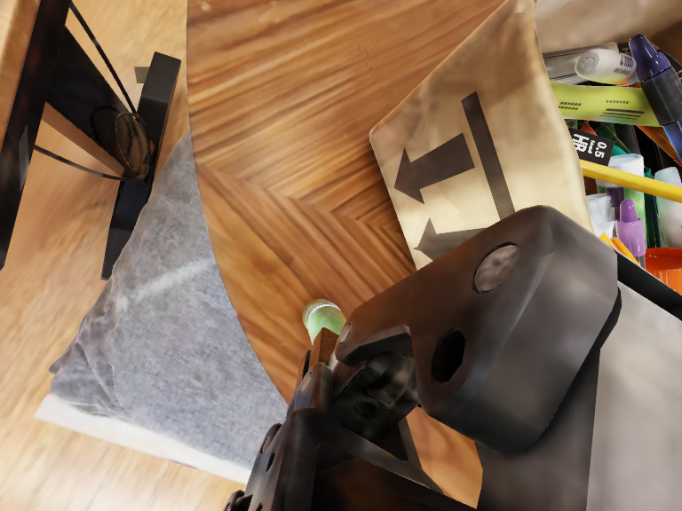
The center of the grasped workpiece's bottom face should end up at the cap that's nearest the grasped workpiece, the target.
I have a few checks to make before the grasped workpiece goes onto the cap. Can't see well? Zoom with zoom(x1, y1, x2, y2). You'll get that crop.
zoom(260, 270, 360, 370)
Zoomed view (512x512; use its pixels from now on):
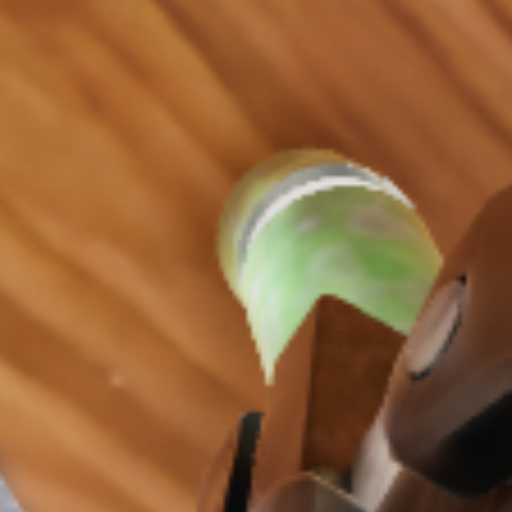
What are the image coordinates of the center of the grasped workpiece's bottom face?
(329, 249)
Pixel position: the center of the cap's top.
(324, 250)
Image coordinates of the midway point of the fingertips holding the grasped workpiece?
(367, 450)
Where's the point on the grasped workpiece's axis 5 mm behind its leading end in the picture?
(340, 275)
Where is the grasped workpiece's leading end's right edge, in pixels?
(412, 246)
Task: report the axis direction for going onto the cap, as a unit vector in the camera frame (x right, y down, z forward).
[-0.26, 0.01, 0.97]
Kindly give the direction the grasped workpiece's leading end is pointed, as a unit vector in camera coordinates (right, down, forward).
[-0.24, -0.31, 0.92]
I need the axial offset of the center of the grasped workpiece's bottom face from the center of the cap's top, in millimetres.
3.6
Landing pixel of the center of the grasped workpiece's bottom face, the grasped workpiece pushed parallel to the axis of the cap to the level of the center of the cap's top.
(321, 243)
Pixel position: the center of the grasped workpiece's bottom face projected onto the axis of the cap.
(332, 257)
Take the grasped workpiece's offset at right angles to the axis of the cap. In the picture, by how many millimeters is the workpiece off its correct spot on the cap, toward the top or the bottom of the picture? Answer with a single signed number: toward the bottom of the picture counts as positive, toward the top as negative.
-0.7 mm
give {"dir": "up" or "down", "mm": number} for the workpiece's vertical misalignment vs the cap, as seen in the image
{"dir": "up", "mm": 0.7}
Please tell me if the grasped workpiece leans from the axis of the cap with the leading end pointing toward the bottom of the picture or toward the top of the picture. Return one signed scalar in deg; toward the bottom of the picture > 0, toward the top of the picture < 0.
-18.4
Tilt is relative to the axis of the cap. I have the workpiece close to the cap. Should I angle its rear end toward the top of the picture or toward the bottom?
Top
